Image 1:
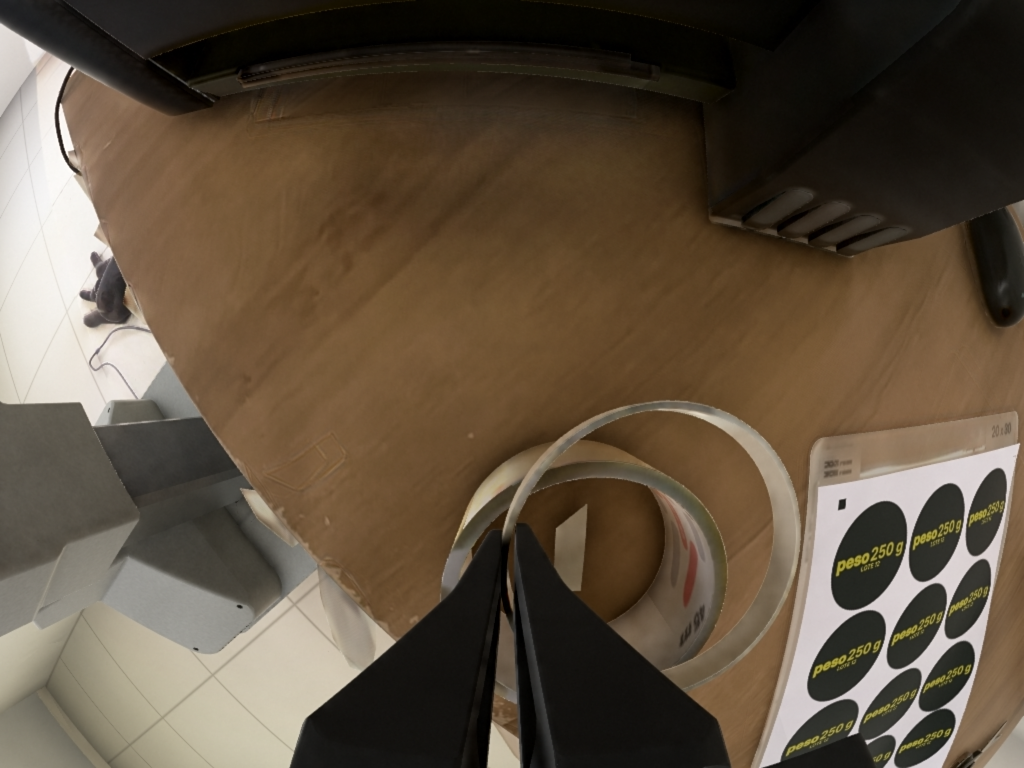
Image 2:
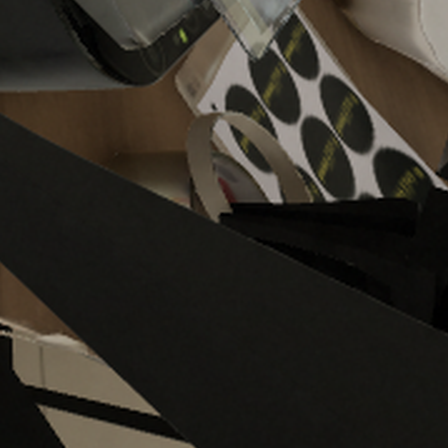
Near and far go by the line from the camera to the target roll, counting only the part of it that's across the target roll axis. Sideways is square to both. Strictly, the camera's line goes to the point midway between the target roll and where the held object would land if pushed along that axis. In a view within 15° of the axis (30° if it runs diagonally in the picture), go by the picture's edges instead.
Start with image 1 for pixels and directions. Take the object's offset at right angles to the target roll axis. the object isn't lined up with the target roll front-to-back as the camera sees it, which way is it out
forward, toward the camera

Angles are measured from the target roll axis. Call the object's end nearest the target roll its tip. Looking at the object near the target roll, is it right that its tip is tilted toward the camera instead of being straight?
No

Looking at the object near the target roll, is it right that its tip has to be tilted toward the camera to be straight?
Yes

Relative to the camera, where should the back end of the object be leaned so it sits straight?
Away from the camera

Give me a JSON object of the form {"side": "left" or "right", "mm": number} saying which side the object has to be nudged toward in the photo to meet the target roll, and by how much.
{"side": "left", "mm": 22.7}
